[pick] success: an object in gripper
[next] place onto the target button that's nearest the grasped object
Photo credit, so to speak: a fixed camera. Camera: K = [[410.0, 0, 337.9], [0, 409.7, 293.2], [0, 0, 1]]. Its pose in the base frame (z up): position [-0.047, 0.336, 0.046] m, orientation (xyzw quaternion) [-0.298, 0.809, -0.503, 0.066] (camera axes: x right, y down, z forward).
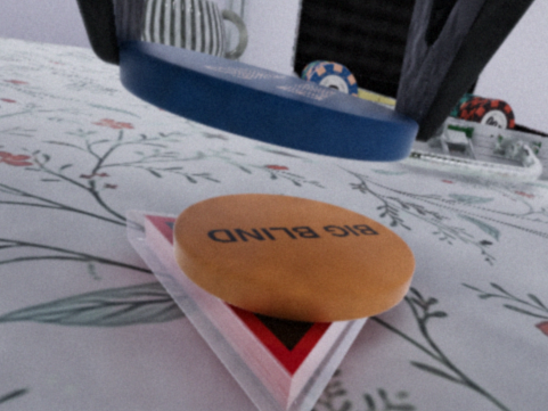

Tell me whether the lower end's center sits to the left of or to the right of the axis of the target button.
Left
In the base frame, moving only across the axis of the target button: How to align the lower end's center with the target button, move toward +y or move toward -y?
-y
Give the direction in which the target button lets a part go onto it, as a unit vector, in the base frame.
[0.00, 0.00, -1.00]
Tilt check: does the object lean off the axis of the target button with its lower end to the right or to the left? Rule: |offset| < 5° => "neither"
neither
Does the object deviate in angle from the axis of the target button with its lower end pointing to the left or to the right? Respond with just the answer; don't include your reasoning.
Left
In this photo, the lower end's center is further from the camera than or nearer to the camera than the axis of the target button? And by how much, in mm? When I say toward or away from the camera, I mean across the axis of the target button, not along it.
Nearer, 0.9 mm
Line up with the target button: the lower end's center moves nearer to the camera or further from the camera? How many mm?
Further, 0.9 mm
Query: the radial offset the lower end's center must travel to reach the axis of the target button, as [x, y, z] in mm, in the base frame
[-5.4, -5.4, 0.0]
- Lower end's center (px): (276,117)
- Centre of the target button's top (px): (300,232)
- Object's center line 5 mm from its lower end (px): (281,86)
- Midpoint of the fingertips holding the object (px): (279,101)
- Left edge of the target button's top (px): (176,212)
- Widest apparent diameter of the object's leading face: 298 px
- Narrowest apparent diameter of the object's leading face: 45 px
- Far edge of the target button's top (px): (302,196)
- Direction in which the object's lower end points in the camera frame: [-0.25, 0.84, 0.48]
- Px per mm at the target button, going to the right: 4.9
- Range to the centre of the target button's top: 8.6 cm
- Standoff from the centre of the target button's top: 21.1 mm
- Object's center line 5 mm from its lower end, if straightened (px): (279,86)
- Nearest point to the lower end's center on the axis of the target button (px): (318,125)
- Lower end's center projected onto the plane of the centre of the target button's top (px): (263,228)
